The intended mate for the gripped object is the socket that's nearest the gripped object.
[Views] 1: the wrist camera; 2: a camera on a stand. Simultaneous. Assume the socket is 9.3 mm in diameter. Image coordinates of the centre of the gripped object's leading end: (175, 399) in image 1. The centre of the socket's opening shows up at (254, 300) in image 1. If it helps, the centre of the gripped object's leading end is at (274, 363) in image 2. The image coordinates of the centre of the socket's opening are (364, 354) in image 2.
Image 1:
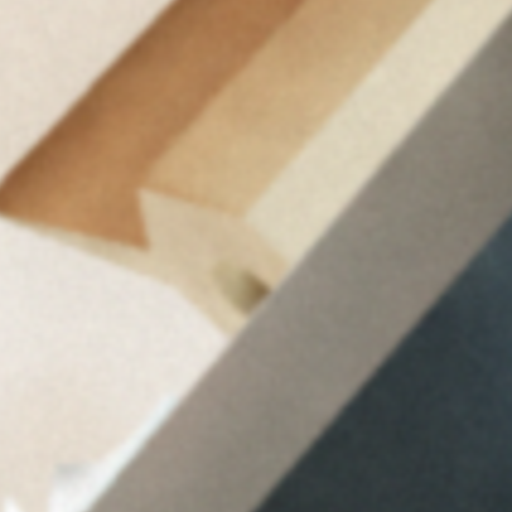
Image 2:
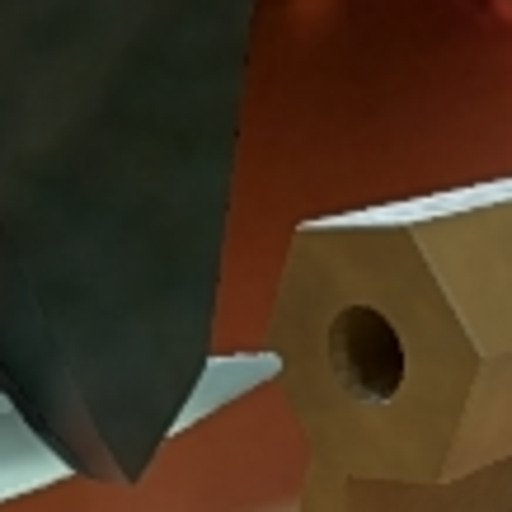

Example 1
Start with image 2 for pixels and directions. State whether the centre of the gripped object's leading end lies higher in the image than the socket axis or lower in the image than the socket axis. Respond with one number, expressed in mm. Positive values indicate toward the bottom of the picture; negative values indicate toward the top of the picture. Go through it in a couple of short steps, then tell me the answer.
Leading end at (274, 363), socket at (364, 354)
Gap along the axis ≈ 11.5 mm
Pushed straight in, it lands at (363, 336)
Its miss has a component of 18.2 px toward the top of the picture
Scale that way ≈ 10.9 px/mm
Offset = 18.2 / 10.9 = 1.7 mm
Final answer: -1.7

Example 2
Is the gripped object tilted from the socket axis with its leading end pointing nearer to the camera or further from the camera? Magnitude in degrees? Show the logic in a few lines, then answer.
If it were straight, the gripped object would be seen about 47° from end-on
It's seen about 37° from end-on
Its rear end leans 47 - 37 = 10° nearer to the camera, so its leading end points further from the camera
Final answer: 10 deg further

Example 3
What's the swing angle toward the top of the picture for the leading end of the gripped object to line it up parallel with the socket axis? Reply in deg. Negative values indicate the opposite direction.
0

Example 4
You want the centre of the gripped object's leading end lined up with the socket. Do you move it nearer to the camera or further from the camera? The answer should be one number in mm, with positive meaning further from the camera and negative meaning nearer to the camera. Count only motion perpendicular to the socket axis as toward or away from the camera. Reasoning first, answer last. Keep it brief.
Image 2: leading end at (274, 363), socket at (364, 354)
Image 1: leading end at (175, 399), socket at (254, 300)
Let g be the gap along the axis, d the offset away from image 2's camera, and s the offset downward in image 2
s ≈ -1.7 mm
In image 2 it looks 7.6 mm out along the axis: 0.7 g + 0.72 d + 0.01 s = 7.6
In image 1 it looks 0.4 mm across the axis (right is positive): -1.0 d + 0.09 s = 0.4
Solving: g = 11.5 mm, d = -0.6 mm
Final answer: 0.6

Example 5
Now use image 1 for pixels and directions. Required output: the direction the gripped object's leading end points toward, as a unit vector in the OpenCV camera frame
[0.47, -0.77, 0.43]

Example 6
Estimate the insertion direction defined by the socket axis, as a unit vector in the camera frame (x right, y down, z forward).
[0.62, -0.67, 0.41]

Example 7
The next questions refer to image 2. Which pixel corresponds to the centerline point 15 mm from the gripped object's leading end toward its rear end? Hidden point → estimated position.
(162, 397)

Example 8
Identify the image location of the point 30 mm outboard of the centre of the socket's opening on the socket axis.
(107, 437)

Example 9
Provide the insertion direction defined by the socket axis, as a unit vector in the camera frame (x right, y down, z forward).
[0.61, -0.20, 0.76]

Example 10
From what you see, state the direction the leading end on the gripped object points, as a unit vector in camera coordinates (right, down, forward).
[0.47, -0.16, 0.87]

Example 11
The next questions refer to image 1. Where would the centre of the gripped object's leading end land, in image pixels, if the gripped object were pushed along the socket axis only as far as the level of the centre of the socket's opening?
(262, 298)

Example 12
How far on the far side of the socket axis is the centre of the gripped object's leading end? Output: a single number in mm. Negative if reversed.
-1.7

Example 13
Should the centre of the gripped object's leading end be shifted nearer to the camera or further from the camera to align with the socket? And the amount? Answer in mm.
1.7 mm further
